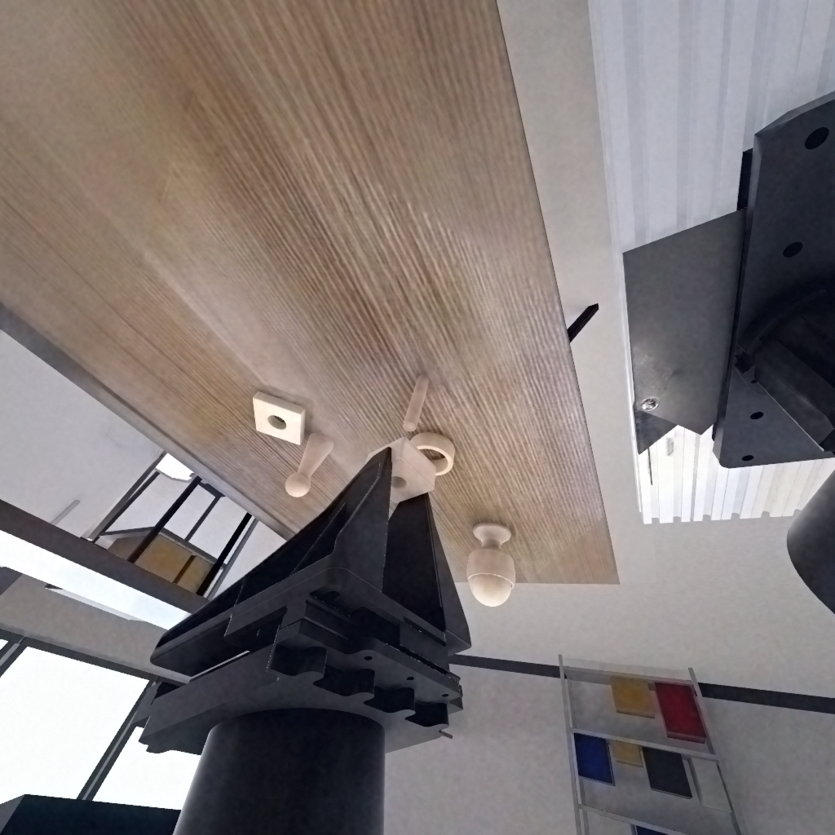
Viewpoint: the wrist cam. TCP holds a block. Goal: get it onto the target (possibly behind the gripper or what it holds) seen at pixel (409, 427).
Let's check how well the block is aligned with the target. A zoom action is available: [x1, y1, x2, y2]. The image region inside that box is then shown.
[350, 400, 450, 500]
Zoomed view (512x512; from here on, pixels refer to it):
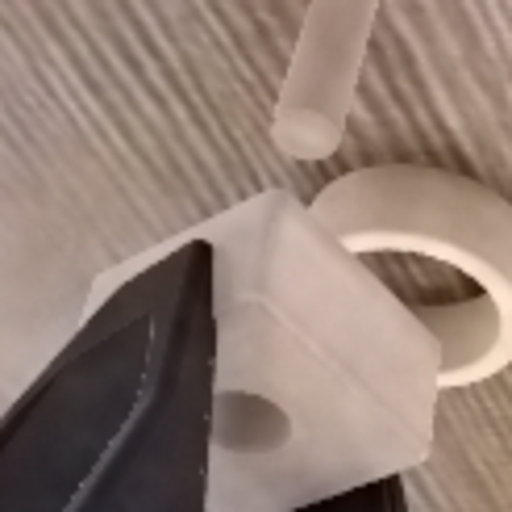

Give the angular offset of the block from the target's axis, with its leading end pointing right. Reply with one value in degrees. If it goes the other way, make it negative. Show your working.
Leading end at [269, 312]
10 mm back along its center line: [254, 382]
If it were straight, that would be at [249, 384]
The difference has a component of 4.5 px right
At about 9.25 px/mm, that's 4.5 / 9.25 = 0.5 mm
Its tail end leans asin(0.5 / 10) = 3° that way, so its leading end points left
So: -3

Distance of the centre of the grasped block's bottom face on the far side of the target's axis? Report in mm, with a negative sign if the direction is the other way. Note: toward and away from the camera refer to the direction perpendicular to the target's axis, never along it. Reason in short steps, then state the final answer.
Leading end at [269, 312], target at [304, 137]
Gap along the axis ≈ 25.2 mm
Pushed straight on, it lands at [314, 153]
Its miss has a component of 12.6 px away from the camera
Scale that way ≈ 5.6 px/mm
Offset = 12.6 / 5.6 = 2.2 mm
So: 2.2

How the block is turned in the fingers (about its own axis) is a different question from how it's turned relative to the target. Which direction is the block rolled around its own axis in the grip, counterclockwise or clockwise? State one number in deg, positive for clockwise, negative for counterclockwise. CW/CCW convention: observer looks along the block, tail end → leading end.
-2

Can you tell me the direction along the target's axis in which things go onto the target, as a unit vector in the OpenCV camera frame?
[0.19, -0.68, 0.71]

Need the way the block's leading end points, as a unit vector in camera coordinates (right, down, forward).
[0.13, -0.65, 0.75]

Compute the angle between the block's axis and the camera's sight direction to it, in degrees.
50

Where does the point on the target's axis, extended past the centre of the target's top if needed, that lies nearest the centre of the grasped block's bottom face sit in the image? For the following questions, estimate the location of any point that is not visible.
[257, 296]
